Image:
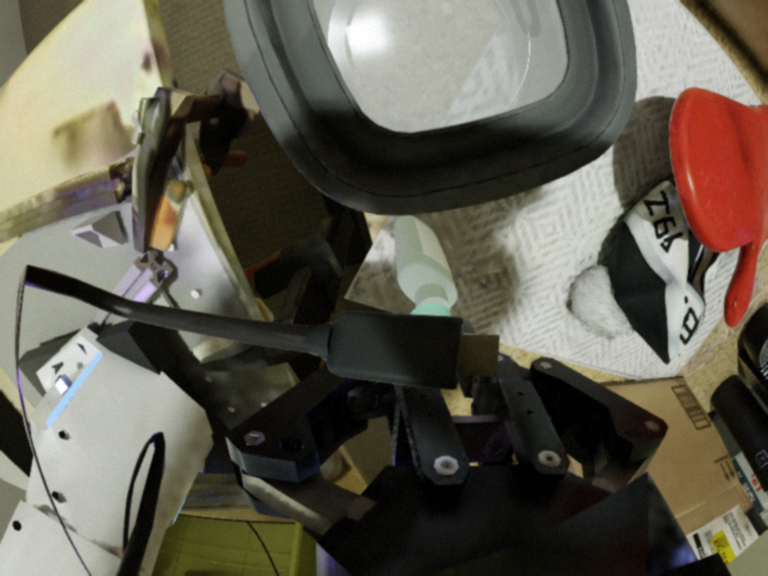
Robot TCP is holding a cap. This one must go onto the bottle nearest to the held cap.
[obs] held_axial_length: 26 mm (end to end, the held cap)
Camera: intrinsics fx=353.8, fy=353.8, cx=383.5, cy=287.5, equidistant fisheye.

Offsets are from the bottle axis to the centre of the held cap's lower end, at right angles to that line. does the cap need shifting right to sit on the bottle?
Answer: yes
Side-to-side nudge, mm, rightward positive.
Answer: 2.6 mm
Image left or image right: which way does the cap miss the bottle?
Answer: Image left
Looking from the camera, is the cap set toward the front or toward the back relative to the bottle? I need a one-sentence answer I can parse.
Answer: It is set toward the back.
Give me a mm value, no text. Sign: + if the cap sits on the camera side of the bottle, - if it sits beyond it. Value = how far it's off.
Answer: -2.0
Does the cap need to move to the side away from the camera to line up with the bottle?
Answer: No
